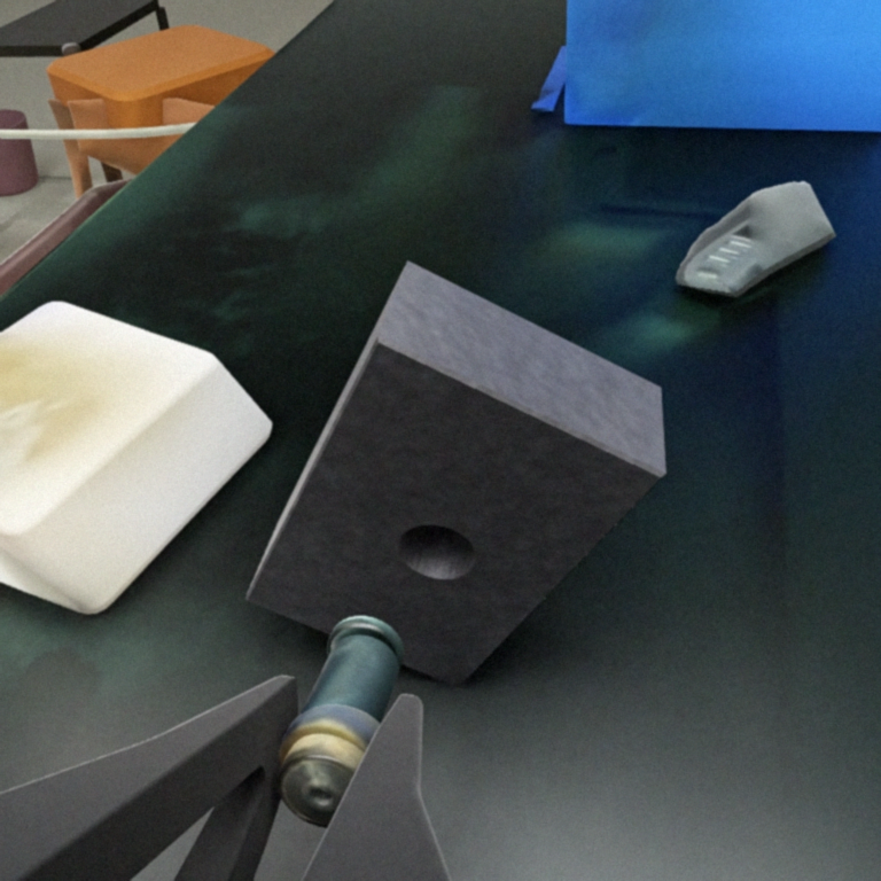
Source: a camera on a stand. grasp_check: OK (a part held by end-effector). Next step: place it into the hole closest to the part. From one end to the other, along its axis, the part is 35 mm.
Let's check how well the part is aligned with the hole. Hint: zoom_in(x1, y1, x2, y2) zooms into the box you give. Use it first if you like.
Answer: zoom_in(150, 400, 630, 880)
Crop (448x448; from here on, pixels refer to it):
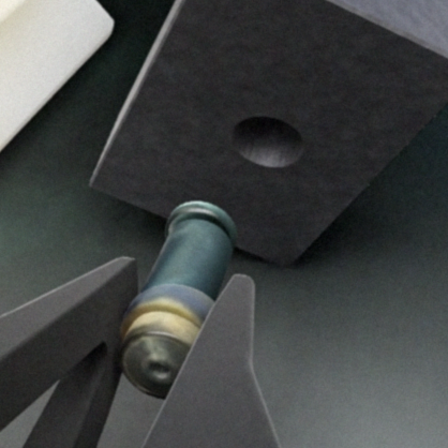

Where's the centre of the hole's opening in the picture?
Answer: [267, 142]

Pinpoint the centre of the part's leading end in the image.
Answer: [202, 229]

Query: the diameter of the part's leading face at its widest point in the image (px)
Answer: 71 px

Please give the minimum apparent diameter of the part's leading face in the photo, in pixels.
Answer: 55 px

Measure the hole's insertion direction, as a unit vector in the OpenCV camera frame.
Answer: [0.17, -0.65, 0.74]

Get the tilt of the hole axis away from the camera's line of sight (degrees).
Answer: 50°

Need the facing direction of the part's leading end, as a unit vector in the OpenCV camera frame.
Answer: [0.16, -0.41, 0.90]

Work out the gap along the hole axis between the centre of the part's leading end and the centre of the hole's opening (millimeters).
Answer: 22.2 mm

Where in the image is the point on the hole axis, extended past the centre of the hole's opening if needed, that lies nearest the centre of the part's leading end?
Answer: [248, 227]

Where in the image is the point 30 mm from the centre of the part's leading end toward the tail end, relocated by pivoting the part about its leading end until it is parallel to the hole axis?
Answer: [162, 376]

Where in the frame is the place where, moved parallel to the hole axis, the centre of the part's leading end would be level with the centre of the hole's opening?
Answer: [226, 145]

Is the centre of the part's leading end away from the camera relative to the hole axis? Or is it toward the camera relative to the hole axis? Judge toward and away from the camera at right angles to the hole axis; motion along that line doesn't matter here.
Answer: Away

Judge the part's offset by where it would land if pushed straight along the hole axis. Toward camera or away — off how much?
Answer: 4.5 mm away from the camera.

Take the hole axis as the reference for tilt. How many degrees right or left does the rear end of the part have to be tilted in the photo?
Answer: 3° right.

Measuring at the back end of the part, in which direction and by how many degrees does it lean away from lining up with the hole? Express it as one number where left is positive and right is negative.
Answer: +3°

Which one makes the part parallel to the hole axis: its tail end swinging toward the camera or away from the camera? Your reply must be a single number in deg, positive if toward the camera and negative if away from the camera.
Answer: -16

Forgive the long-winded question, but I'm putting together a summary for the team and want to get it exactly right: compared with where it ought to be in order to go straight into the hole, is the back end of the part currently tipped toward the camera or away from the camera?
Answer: Toward
